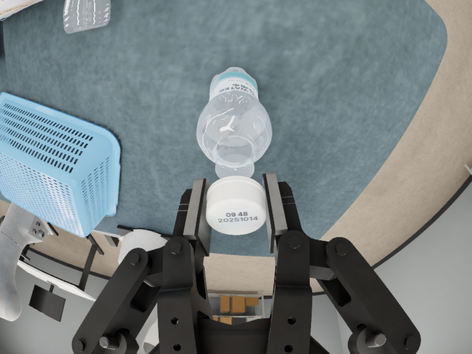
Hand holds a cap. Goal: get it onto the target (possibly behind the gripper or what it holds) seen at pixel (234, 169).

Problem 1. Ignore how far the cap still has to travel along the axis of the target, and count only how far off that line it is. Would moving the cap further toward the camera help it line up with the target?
No
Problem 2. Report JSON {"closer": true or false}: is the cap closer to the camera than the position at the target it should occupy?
{"closer": true}
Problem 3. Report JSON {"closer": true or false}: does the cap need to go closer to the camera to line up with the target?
{"closer": false}
